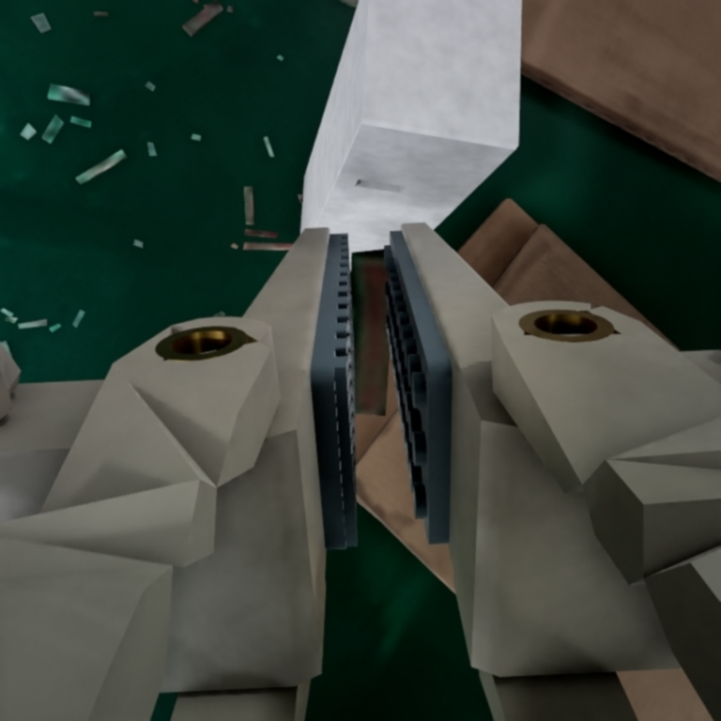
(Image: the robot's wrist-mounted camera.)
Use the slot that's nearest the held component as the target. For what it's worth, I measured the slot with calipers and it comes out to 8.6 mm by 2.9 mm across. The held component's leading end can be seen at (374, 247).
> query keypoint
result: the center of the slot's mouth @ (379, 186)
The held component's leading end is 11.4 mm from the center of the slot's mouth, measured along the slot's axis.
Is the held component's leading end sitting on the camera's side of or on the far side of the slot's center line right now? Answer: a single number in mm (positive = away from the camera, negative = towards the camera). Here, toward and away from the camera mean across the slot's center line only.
0.0
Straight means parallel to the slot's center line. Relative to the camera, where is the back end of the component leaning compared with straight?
Away from the camera
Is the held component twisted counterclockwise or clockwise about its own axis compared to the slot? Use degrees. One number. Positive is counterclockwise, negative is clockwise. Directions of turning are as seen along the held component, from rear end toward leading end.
12
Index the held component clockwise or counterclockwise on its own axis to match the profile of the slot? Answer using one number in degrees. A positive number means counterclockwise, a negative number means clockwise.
-12
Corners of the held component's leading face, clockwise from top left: (351, 244), (396, 247), (395, 249), (351, 247)
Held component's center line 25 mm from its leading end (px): (366, 388)
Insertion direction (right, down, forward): [0.06, -0.99, 0.13]
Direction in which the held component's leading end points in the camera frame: [0.05, -1.00, 0.03]
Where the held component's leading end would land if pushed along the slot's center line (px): (377, 186)
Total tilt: 6°
